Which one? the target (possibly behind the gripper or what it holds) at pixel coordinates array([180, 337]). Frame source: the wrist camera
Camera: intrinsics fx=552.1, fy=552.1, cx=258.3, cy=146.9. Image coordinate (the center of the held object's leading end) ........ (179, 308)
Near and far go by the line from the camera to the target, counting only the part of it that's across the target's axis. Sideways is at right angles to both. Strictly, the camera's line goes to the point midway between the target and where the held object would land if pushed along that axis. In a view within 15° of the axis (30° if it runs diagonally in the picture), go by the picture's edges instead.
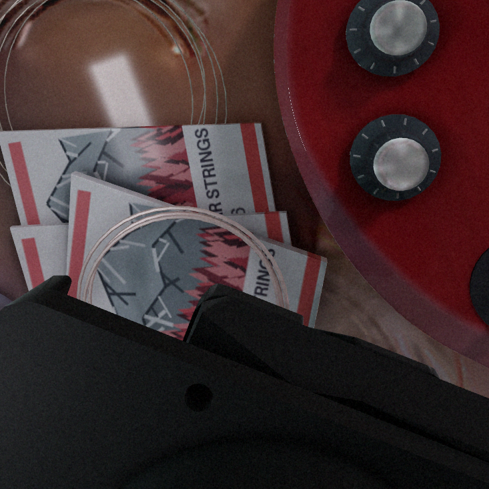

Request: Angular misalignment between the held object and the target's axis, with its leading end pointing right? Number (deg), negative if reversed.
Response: 1

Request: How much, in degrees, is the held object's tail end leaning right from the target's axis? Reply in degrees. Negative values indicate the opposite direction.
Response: -1

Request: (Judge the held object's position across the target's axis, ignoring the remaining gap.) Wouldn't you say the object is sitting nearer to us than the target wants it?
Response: Yes

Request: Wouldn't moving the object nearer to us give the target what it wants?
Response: No
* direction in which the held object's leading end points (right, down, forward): [0.09, -0.15, 0.98]
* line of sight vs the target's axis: 32 degrees
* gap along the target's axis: 25.4 mm
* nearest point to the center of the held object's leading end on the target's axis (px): (163, 376)
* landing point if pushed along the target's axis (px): (194, 276)
